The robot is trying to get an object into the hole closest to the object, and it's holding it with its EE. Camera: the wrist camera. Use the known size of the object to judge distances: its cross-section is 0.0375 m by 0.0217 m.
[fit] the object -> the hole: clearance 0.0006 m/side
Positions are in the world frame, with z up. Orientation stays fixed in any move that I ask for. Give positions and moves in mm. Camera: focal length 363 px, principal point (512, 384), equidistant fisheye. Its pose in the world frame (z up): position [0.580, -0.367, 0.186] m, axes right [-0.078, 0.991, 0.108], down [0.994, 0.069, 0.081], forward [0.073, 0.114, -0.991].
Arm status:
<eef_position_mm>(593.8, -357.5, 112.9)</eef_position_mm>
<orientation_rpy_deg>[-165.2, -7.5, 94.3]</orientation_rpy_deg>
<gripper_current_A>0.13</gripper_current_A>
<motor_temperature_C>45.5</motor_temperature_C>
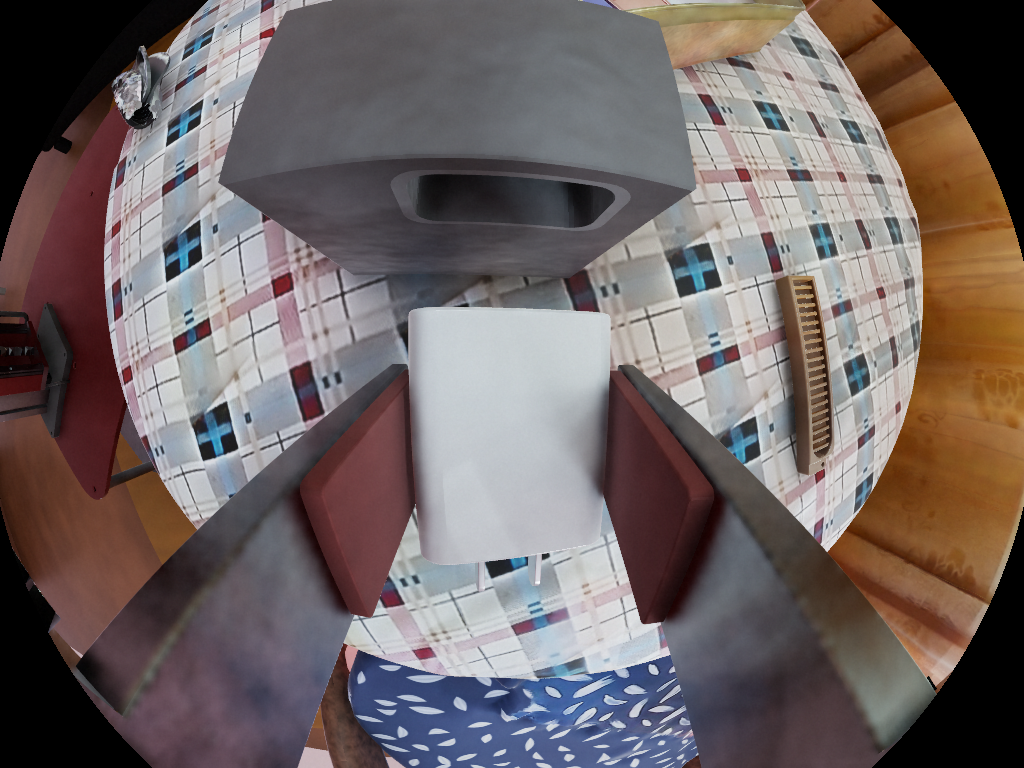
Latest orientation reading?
[-165.2, -7.5, 94.3]
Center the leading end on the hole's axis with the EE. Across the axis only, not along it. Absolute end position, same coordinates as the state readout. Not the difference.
(593.8, -357.8, 115.3)
